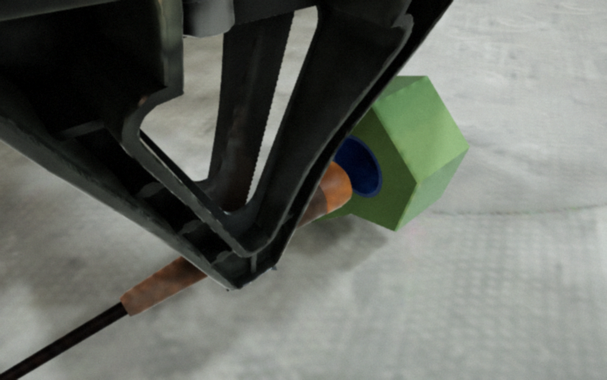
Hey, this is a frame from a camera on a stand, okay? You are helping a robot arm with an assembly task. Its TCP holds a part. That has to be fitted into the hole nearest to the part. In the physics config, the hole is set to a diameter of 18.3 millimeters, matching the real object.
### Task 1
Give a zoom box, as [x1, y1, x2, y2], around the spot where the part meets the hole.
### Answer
[290, 100, 410, 220]
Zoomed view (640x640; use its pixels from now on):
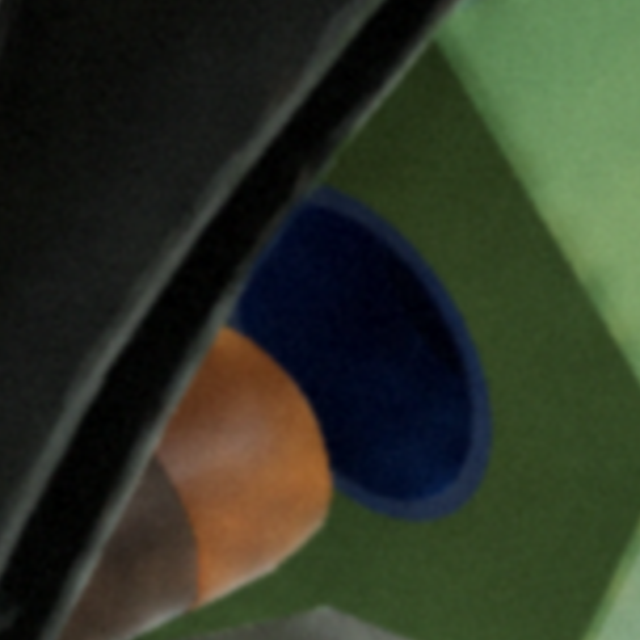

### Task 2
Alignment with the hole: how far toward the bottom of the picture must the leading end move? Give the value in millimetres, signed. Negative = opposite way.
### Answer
-0.7

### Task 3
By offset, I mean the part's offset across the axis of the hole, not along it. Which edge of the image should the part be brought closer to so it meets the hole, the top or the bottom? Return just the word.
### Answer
top

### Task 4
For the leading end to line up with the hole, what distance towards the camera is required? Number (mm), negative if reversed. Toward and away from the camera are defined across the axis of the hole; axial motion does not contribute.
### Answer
-1.7

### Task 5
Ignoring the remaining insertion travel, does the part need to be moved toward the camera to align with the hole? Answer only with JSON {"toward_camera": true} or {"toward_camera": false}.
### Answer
{"toward_camera": false}

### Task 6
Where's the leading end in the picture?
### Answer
(270, 418)

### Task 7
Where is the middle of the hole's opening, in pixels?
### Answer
(348, 355)

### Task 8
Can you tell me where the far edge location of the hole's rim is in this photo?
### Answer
(273, 401)

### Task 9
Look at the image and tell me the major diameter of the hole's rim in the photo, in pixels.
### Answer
330

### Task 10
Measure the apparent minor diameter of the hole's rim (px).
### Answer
189

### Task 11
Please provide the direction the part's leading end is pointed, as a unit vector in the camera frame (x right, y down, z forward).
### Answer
[0.78, -0.45, 0.44]

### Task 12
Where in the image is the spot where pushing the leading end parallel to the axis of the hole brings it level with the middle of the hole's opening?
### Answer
(370, 356)
